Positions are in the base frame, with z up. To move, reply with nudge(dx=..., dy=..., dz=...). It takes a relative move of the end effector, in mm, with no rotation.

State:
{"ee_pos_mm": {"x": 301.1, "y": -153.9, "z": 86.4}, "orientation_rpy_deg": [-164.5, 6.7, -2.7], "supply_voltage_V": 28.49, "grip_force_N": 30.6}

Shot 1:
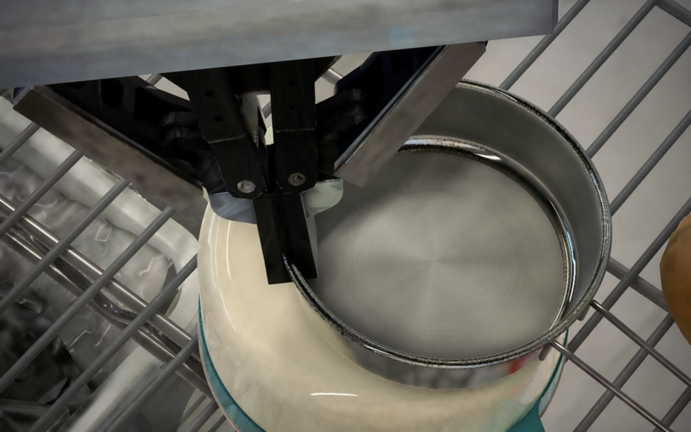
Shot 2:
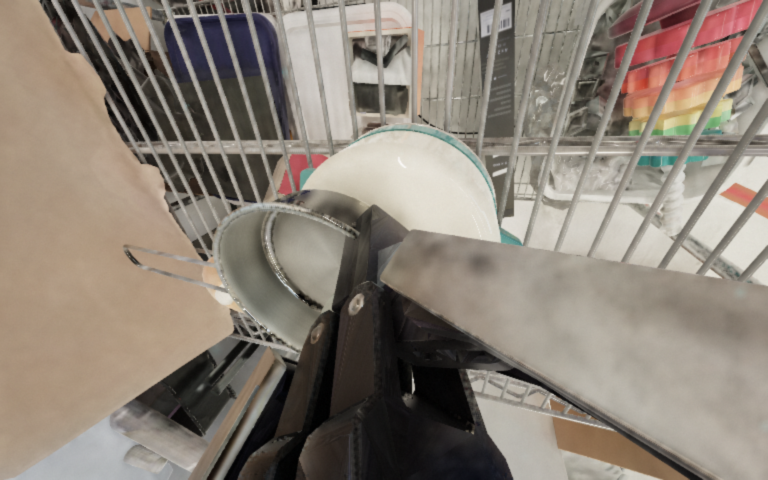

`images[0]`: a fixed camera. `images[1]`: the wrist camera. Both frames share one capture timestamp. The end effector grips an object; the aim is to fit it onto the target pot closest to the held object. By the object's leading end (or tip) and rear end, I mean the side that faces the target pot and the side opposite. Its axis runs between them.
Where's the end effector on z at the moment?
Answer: 86.4 mm
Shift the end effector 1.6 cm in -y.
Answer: nudge(dx=0.0, dy=-16.0, dz=0.0)
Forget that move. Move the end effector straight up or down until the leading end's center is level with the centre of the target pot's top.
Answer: nudge(dx=0.0, dy=0.0, dz=-14.0)
